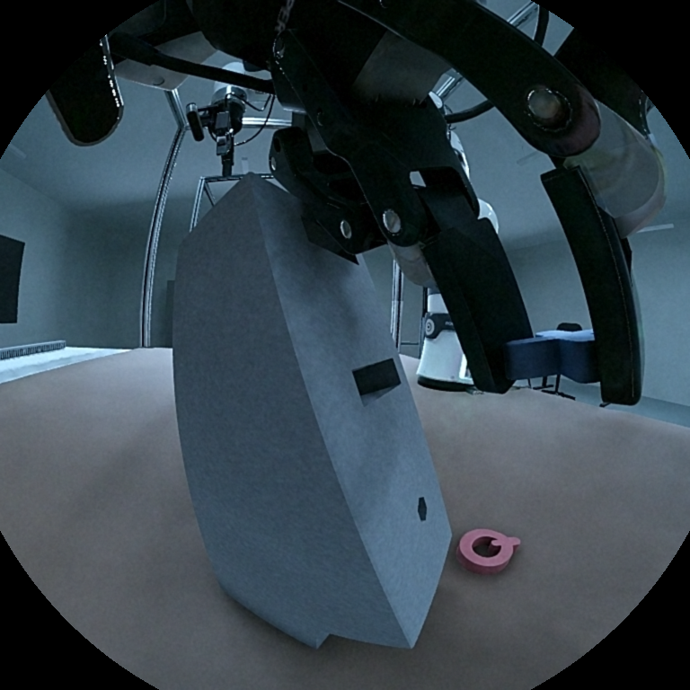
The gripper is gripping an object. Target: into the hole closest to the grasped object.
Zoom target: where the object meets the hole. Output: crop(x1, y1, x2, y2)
crop(210, 230, 640, 660)
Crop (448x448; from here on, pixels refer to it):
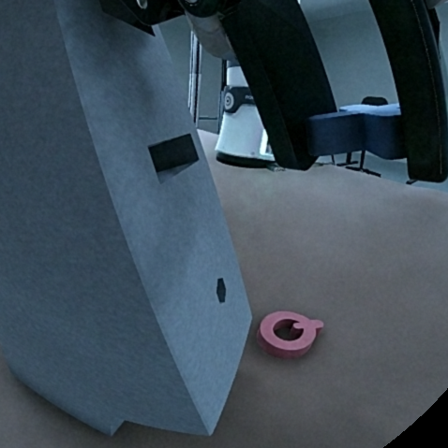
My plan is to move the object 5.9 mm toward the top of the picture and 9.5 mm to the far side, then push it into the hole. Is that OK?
No. Tilt the object's back end 11 degrees toward the top of the picture and 7 degrees to the near side, pivoting on its leading end. Twist it 4 degrees clockwise, as seen from its back end. Then make that move, and slide it straight in.
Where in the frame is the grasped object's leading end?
[307, 136]
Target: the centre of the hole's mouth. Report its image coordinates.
[178, 154]
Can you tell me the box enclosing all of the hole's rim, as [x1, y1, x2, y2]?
[147, 133, 199, 184]
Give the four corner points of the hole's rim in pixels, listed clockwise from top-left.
[147, 145], [190, 133], [199, 159], [160, 184]
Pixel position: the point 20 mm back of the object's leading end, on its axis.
[385, 124]
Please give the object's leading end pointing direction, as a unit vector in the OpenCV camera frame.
[-0.92, 0.13, 0.37]
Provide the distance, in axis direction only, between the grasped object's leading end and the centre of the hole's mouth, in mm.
34.2 mm
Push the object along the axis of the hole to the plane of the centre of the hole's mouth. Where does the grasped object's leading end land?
[170, 179]
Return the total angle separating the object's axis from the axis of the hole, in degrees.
13 degrees
